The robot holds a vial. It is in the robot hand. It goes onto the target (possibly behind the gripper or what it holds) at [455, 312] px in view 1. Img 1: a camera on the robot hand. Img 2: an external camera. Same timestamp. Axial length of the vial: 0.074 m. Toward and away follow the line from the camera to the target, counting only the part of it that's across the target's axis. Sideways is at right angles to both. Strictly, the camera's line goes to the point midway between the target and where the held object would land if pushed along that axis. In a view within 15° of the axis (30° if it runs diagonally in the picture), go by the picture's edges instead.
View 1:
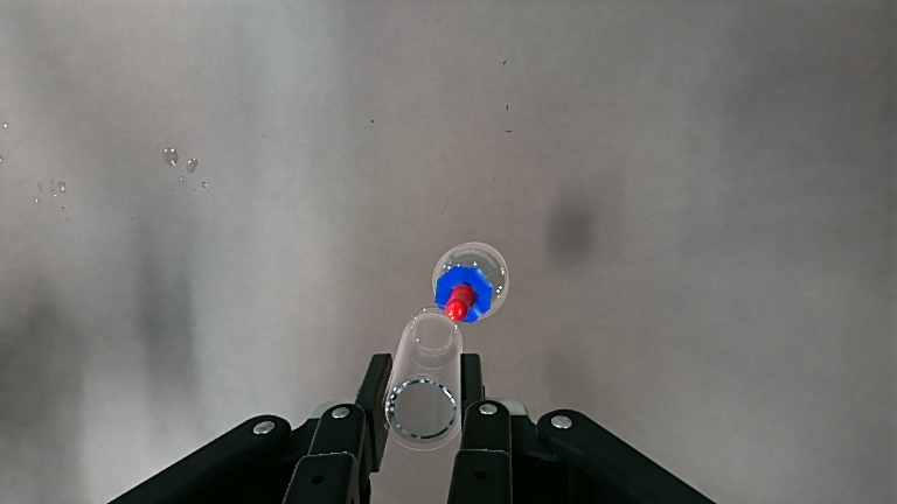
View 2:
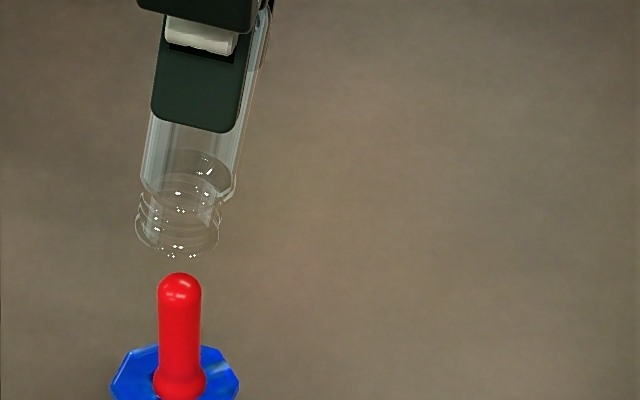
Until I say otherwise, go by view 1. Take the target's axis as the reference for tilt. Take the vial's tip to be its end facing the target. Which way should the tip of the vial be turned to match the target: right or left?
Right
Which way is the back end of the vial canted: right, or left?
It's canted right.
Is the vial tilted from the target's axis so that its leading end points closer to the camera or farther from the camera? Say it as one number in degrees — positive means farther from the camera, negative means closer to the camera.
-3
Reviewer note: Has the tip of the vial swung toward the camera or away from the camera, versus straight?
The tip has swung 3° toward the camera.
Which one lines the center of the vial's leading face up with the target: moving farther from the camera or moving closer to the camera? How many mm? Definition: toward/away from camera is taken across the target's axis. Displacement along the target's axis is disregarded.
4.8 mm closer
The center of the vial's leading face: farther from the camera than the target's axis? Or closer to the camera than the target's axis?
Farther
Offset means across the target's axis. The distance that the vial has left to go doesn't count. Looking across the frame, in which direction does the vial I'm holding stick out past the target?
To the left.
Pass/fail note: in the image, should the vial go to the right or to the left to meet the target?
To the right
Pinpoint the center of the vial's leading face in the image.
(433, 325)
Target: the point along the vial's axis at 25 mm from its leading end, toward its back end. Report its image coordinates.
(430, 348)
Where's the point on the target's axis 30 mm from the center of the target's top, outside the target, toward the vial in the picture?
(447, 326)
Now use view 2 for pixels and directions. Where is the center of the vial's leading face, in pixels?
(176, 234)
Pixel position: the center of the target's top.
(179, 279)
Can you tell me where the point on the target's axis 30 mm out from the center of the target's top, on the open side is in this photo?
(178, 200)
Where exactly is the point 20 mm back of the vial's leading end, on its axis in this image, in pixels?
(187, 175)
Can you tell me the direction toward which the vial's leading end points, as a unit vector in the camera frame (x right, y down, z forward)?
[-0.19, 0.79, 0.58]
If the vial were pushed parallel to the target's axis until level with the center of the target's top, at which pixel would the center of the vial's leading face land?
(176, 298)
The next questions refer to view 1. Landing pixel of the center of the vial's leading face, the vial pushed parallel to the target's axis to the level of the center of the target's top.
(441, 313)
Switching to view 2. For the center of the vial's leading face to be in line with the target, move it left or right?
Right
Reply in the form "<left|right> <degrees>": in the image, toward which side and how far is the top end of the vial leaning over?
right 9
